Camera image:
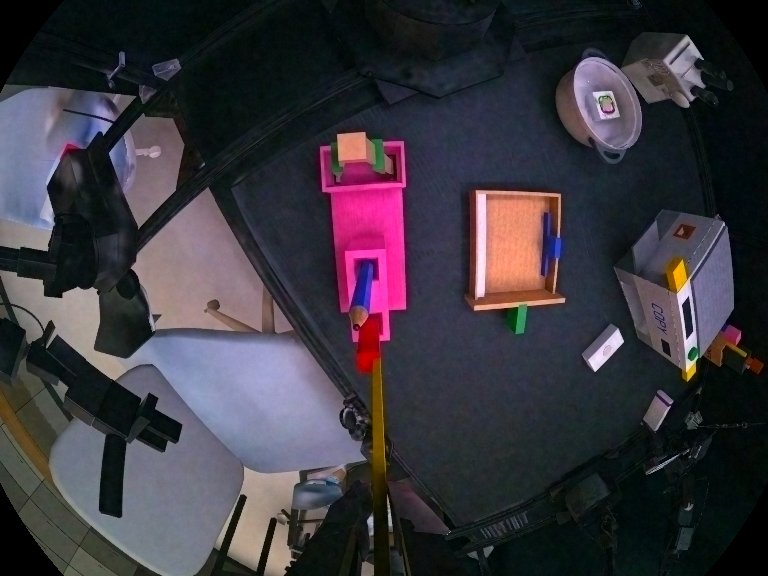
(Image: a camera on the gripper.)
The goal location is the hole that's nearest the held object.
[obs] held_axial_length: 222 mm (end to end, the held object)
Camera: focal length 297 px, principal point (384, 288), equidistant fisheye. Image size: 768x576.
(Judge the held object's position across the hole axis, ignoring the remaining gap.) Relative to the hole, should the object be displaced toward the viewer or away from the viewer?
Away from the viewer
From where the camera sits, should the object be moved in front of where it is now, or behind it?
behind
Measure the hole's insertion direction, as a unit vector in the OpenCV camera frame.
[-0.01, -0.30, 0.95]
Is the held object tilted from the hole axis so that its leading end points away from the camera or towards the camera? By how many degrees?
1 degree away
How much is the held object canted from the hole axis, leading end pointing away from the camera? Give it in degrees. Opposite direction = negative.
1
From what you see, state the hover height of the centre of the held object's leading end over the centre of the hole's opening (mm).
11.6
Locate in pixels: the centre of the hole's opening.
(370, 324)
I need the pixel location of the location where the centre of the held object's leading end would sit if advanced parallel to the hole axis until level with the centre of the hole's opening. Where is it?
(370, 321)
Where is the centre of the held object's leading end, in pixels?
(370, 326)
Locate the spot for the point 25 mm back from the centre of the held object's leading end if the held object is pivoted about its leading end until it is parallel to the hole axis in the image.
(369, 340)
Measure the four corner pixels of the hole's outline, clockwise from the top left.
(356, 313), (381, 312), (383, 334), (358, 335)
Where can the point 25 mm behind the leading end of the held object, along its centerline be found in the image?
(369, 339)
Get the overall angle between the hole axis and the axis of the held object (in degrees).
2
